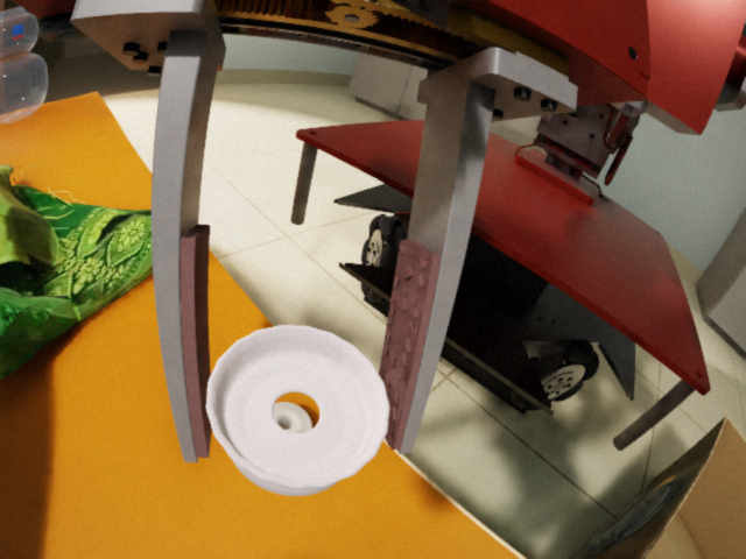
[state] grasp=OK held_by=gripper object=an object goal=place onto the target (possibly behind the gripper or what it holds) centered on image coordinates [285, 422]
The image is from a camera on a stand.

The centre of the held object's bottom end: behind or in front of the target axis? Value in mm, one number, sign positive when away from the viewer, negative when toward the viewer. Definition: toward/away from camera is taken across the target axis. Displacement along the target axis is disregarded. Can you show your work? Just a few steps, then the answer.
Bottom at [292, 430], target at [285, 422]
Gap along the axis ≈ 1.3 mm
Pushed straight on, it lands at [292, 432]
Its miss has a component of 8.3 px toward the viewer
Scale that way ≈ 2.81 px/mm
Offset = 8.3 / 2.81 = 3.0 mm
Final answer: -3.0

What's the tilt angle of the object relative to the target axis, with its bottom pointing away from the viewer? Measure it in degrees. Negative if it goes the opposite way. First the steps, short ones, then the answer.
Bottom at [292, 430]
20 mm back along its center line: [298, 402]
If it were straight, that would be at [298, 398]
The difference has a component of 3.6 px toward the viewer
At about 3.25 px/mm, that's 3.6 / 3.25 = 1.1 mm
Its rear end leans asin(1.1 / 20) = 3° that way, so its bottom points away from the viewer
Final answer: 3
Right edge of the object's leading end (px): [359, 441]
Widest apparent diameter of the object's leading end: 136 px
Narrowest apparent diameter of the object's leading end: 121 px
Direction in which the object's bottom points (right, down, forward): [-0.26, 0.72, 0.65]
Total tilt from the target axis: 3 deg
